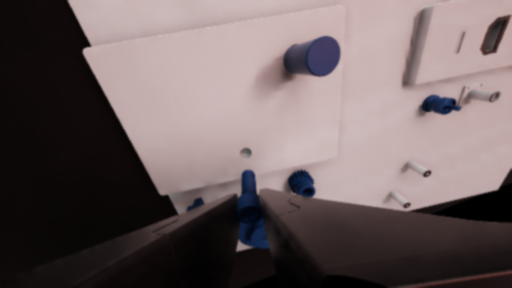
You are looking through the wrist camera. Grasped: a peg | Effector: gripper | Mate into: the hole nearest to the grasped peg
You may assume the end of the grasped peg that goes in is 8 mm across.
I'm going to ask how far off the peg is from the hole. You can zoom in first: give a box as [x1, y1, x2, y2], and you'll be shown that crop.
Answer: [180, 130, 280, 230]
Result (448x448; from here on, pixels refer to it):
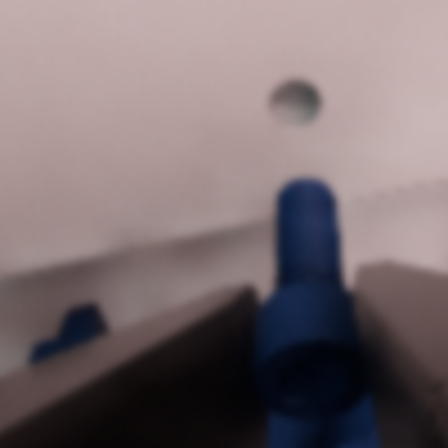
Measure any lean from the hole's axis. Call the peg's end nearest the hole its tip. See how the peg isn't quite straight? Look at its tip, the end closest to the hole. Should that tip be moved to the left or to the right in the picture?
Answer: Left
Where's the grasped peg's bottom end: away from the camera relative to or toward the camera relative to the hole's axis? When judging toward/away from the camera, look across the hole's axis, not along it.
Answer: toward
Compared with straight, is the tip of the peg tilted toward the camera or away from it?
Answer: The tip is tilted 4° toward the camera.
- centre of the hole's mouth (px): [294, 104]
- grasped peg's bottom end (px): [306, 201]
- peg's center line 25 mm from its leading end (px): [312, 356]
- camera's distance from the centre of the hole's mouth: 12.9 cm
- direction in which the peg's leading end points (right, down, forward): [-0.07, -0.49, 0.87]
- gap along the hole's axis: 31.0 mm
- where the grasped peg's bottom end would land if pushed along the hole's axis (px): [290, 95]
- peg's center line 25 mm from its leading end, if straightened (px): [327, 342]
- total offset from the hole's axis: 2.0 mm
